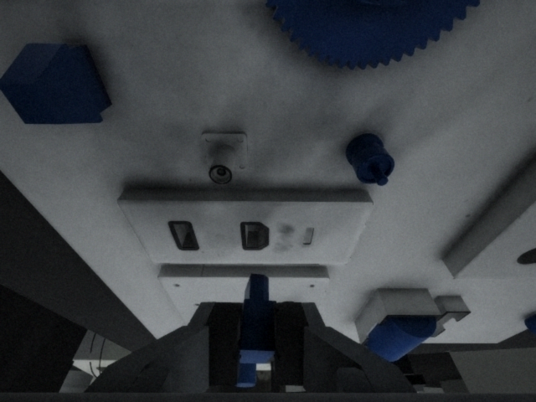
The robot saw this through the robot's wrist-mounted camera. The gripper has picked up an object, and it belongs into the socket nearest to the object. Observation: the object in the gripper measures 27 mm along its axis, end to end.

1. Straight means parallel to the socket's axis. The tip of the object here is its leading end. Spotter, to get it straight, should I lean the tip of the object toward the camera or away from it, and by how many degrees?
Away from the camera, 3°
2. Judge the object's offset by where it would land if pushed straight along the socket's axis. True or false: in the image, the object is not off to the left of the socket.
True
